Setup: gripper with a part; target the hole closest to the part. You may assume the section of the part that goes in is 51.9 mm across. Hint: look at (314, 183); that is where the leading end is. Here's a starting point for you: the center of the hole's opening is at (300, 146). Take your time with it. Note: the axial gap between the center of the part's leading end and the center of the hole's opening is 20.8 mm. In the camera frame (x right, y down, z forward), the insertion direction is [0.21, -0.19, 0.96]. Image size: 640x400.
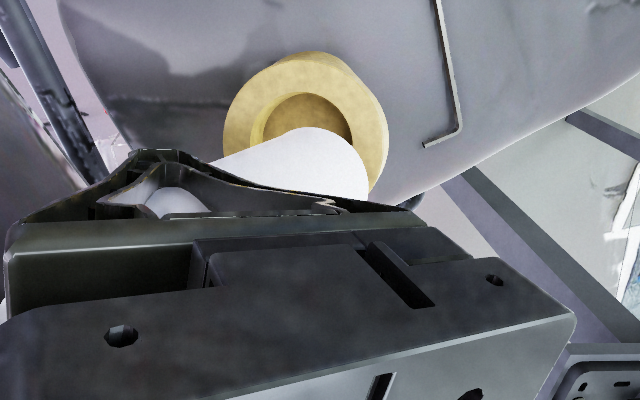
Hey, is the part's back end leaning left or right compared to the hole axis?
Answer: left
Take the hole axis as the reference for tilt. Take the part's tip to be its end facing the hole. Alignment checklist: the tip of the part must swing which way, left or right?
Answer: left
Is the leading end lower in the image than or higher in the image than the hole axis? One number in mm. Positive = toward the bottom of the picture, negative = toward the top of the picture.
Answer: 15.3
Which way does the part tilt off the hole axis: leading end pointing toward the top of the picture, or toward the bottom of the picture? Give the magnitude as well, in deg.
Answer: 7 deg up
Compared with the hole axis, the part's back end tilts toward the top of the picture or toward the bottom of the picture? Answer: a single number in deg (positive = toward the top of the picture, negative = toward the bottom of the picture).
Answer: -7
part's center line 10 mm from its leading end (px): (305, 189)
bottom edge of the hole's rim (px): (300, 198)
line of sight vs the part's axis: 27 deg
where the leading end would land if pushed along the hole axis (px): (323, 177)
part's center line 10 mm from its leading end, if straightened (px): (309, 187)
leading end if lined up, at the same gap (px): (288, 149)
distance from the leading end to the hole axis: 19.3 mm
